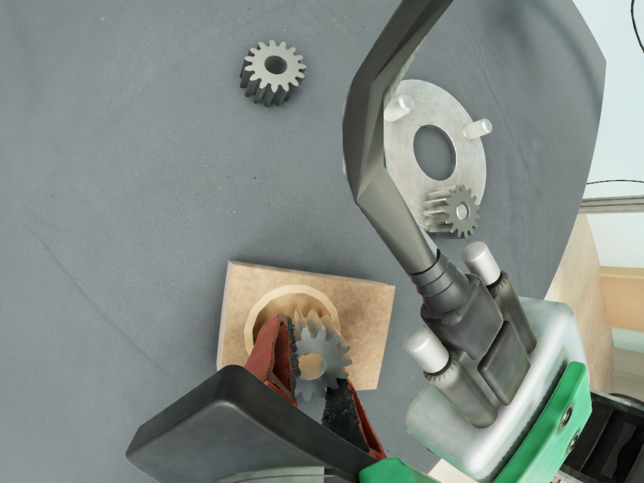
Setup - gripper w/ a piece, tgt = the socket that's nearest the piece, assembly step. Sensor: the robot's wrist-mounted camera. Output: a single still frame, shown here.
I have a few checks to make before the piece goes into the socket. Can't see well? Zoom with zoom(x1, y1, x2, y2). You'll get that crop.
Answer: zoom(200, 270, 380, 450)
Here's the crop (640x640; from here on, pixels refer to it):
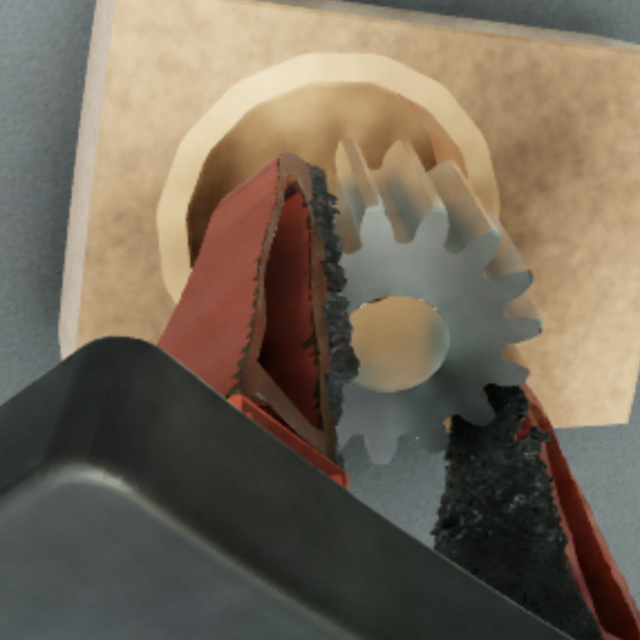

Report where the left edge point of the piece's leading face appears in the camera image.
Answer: (227, 264)

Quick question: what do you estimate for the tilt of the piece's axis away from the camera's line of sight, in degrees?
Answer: 29°

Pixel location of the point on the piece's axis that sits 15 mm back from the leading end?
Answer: (380, 308)

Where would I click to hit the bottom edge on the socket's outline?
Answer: (338, 362)

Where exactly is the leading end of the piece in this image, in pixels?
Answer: (364, 261)

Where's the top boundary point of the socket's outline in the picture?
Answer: (333, 79)

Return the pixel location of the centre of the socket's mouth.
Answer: (335, 226)

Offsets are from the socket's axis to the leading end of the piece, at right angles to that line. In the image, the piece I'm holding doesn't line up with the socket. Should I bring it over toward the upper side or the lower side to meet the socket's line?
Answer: upper

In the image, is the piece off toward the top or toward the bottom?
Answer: Bottom

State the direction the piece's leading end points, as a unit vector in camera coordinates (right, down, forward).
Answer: [-0.21, -0.15, 0.97]

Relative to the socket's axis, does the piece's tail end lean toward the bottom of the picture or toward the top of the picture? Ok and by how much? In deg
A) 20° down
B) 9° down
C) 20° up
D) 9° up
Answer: B

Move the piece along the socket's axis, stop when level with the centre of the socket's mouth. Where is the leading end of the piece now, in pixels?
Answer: (354, 251)
